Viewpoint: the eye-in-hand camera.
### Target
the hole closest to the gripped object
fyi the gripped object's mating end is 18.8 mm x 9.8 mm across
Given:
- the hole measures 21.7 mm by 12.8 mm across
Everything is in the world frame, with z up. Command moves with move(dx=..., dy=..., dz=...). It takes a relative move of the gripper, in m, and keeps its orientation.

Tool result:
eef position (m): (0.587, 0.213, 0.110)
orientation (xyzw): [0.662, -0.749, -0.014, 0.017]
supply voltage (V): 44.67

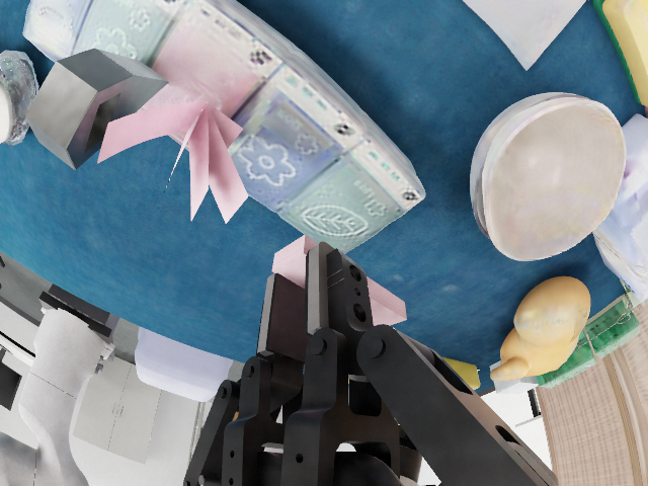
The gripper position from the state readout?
(0.587, 0.213, 0.110)

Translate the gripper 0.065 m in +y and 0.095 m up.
move(dx=0.000, dy=0.065, dz=0.095)
